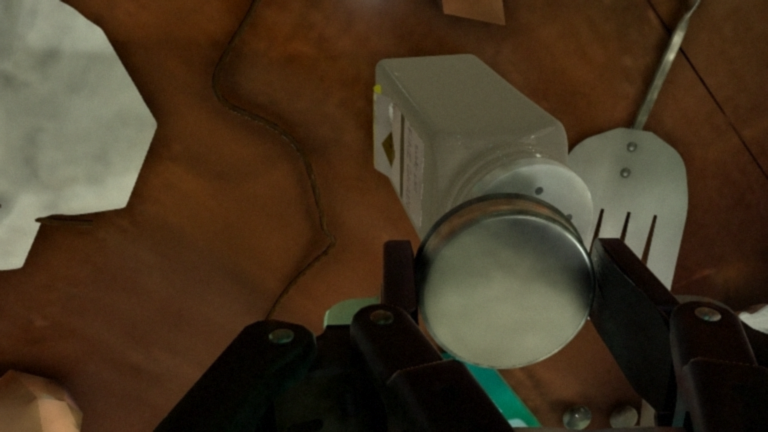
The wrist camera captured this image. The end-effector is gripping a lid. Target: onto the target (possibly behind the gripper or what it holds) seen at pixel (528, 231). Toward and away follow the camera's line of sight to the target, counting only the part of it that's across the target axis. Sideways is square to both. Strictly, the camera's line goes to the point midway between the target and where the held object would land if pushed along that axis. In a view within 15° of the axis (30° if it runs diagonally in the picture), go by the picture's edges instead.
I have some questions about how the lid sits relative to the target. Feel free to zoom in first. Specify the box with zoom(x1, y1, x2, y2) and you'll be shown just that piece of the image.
zoom(320, 20, 700, 400)
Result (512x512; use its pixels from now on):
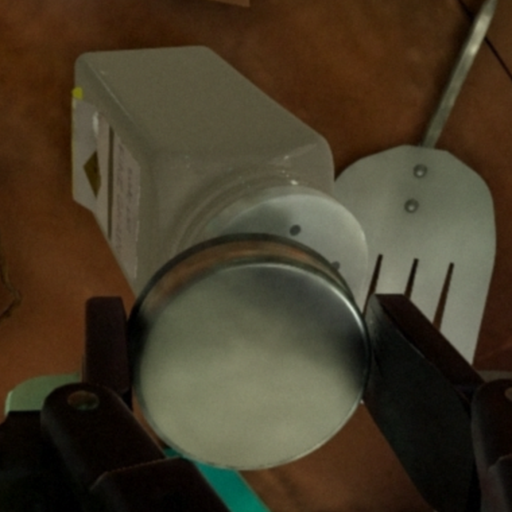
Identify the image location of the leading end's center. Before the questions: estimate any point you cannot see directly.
(241, 342)
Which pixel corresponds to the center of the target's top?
(280, 284)
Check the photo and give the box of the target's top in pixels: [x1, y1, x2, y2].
[188, 195, 370, 365]
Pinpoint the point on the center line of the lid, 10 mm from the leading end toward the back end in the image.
(251, 367)
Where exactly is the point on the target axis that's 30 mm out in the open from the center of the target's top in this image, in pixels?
(354, 371)
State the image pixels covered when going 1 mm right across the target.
5.0
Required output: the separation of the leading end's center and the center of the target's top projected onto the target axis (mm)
11.3 mm
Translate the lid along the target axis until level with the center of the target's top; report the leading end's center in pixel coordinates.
(219, 311)
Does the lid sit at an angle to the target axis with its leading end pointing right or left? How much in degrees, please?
right, 6 degrees
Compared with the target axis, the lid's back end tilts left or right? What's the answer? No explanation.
left
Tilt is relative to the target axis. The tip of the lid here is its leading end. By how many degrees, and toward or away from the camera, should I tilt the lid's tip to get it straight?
14 degrees, toward the camera.
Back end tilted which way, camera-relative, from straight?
Toward the camera.
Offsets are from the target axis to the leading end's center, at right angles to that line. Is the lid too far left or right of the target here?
left
